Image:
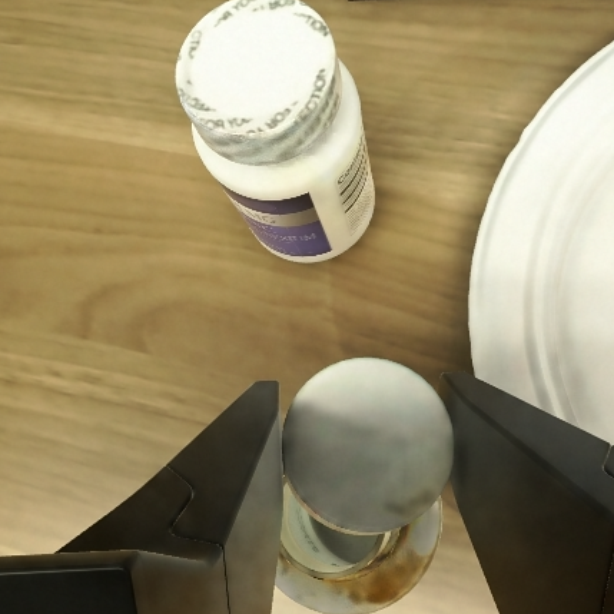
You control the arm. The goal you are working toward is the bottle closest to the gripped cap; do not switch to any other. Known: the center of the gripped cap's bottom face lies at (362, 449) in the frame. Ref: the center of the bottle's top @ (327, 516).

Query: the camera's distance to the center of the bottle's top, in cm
12.6 cm

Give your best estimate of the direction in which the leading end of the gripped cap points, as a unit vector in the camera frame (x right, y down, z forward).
[0.00, 0.28, 0.96]

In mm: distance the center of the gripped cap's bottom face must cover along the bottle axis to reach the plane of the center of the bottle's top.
Can't tell exactly when looking along the axis: about 8 to 21 mm. A side view would settle it.

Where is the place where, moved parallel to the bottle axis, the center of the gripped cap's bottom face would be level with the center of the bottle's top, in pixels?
(368, 451)

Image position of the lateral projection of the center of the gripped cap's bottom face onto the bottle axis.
(317, 520)

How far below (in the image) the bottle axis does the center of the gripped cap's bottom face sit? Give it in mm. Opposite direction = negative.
-11

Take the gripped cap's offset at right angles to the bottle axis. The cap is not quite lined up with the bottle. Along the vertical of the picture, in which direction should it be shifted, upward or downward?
Downward

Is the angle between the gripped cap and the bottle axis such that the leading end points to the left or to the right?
Left

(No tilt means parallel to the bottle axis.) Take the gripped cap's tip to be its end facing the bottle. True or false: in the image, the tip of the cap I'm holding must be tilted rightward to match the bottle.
True

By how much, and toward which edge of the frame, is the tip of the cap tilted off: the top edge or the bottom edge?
3° toward the bottom edge

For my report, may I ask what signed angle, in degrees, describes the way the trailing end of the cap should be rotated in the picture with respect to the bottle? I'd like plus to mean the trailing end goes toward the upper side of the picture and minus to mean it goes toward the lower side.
-3°

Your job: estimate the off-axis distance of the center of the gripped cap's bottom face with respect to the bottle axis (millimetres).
14 mm
